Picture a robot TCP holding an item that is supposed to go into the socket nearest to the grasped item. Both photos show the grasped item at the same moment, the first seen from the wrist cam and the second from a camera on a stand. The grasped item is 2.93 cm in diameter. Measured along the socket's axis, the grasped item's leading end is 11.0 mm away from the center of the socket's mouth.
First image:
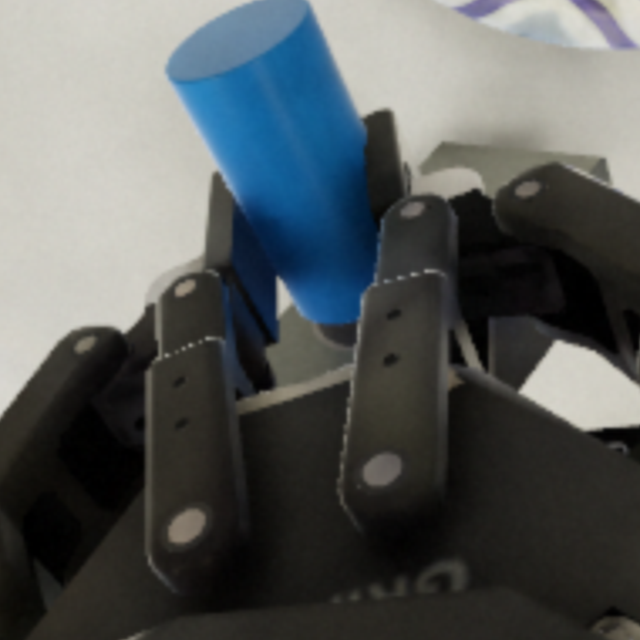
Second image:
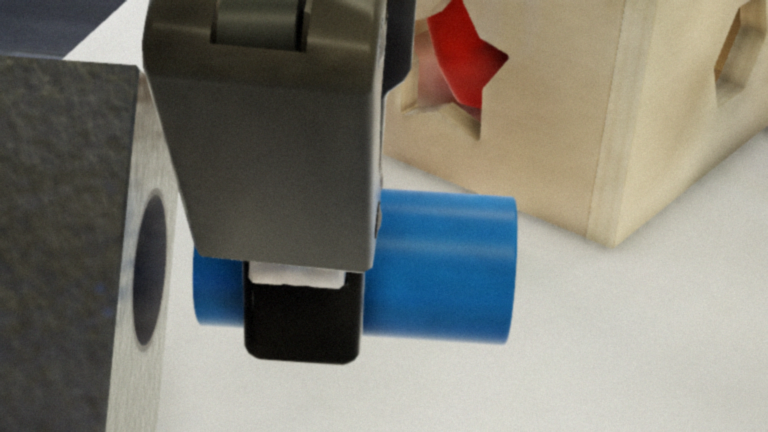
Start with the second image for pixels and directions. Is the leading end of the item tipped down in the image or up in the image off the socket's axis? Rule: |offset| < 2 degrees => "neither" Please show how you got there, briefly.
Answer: Leading end at [205, 251]
50 mm back along its center line: [459, 267]
If it were straight, that would be at [458, 270]
The difference has a component of 2.8 px up in the image
At about 5.1 px/mm, that's 2.8 / 5.1 = 0.5 mm
Its tail end leans asin(0.5 / 50) = 1° that way, so its leading end points down in the image
Answer: neither

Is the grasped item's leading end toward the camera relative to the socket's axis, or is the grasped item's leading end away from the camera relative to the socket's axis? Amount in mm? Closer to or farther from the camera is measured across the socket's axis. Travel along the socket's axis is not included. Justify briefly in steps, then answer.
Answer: The second image: leading end at [205, 251], socket at [150, 270]
The first image: leading end at [357, 277], socket at [378, 298]
Let g be the gap along the axis, d the offset away from the second image's camera, and s the offset downward in the second image
s ≈ -4.5 mm
In the second image it looks 10.3 mm out along the axis: 0.98 g + 0.2 d = 10.3
In the first image it looks -2.1 mm across the axis (right is positive): -0.62 d + 0.79 s = -2.1
Solving: g = 11.0 mm, d = -2.3 mm
Answer: toward, 2.3 mm

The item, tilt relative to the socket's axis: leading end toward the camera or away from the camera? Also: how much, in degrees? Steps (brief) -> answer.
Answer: If it were straight, the item would be seen about 81° from end-on
It's seen about 81° from end-on
Its tail end leans 81 - 81 = 0°
Answer: 0 degrees

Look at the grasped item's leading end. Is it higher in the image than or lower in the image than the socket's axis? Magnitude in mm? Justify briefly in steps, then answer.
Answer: Leading end at [205, 251], socket at [150, 270]
Gap along the axis ≈ 11.0 mm
Pushed straight in, it lands at [150, 247]
Its miss has a component of 22.5 px up in the image
Scale that way ≈ 5.06 px/mm
Offset = 22.5 / 5.06 = 4.4 mm
Answer: higher, 4.4 mm
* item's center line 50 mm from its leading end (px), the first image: [259, 82]
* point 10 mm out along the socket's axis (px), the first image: [362, 266]
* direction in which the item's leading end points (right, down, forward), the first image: [0.39, 0.73, 0.57]
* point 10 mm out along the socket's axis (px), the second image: [200, 273]
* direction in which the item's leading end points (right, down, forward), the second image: [-1.00, -0.06, 0.02]
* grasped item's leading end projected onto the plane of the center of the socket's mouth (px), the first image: [374, 313]

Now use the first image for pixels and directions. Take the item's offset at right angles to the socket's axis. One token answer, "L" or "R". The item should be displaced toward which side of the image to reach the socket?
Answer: R

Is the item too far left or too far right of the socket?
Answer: left
